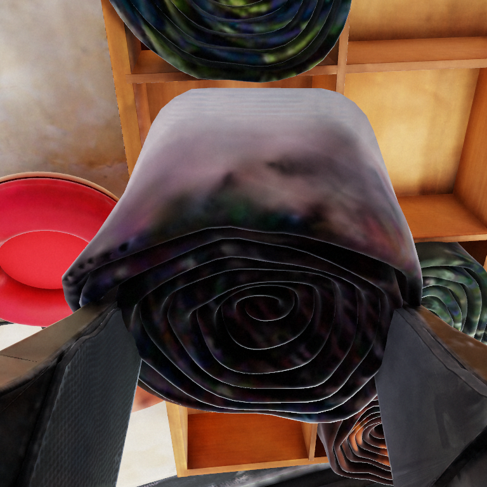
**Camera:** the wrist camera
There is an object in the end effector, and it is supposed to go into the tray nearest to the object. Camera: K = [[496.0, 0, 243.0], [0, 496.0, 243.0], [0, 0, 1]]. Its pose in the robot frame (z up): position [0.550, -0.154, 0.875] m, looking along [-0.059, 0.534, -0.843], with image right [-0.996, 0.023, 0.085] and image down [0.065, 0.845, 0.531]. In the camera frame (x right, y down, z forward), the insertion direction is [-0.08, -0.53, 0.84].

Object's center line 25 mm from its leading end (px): (257, 234)
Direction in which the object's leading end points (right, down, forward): [0.04, -0.65, 0.76]
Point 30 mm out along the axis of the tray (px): (245, 205)
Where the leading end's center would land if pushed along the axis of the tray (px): (250, 156)
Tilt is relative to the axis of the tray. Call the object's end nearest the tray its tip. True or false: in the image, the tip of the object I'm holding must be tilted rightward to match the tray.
False
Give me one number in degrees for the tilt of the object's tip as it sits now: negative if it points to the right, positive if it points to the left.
-8.7°
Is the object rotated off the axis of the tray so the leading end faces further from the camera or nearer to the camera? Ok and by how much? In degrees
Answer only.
7.0° nearer
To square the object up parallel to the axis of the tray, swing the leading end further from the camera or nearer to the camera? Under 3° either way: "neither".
Further
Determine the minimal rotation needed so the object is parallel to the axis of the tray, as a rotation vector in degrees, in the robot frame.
[8, -7, 0]
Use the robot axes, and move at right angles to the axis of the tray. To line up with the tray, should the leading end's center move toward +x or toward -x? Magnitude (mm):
4.7 mm +x
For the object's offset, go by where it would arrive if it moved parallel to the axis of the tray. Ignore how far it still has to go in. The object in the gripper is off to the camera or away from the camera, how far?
To the camera, 6.5 mm.
